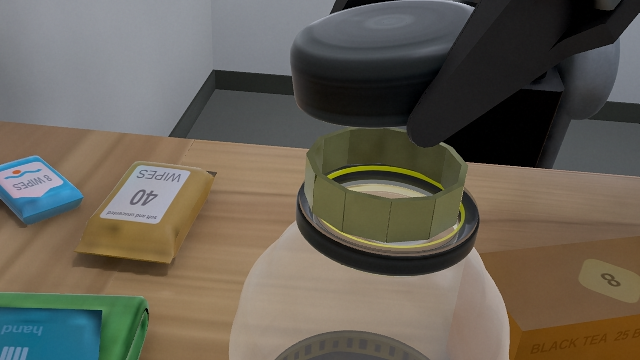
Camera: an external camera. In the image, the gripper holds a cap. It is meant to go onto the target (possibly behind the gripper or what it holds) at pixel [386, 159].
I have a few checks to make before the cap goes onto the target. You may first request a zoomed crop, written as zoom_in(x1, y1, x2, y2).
zoom_in(200, 0, 510, 310)
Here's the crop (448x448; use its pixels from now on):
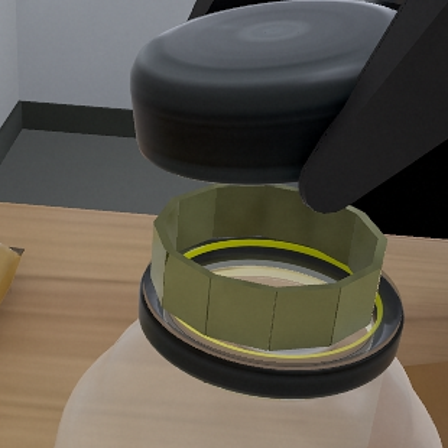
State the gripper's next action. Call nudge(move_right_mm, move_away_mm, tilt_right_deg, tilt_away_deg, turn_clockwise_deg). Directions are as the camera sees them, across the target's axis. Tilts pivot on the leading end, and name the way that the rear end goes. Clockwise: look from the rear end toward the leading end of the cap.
nudge(0.4, 0.1, 11, 1, 0)
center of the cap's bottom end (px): (280, 124)
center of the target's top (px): (270, 230)
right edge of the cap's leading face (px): (430, 114)
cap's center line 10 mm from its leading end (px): (275, 55)
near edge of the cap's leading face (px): (273, 186)
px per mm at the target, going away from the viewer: 3.0
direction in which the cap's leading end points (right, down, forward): [0.13, 0.86, 0.48]
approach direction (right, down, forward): [-0.06, 0.87, 0.50]
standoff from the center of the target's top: 17.0 mm
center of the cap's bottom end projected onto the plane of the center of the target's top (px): (267, 230)
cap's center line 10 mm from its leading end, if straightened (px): (289, 55)
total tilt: 11 degrees
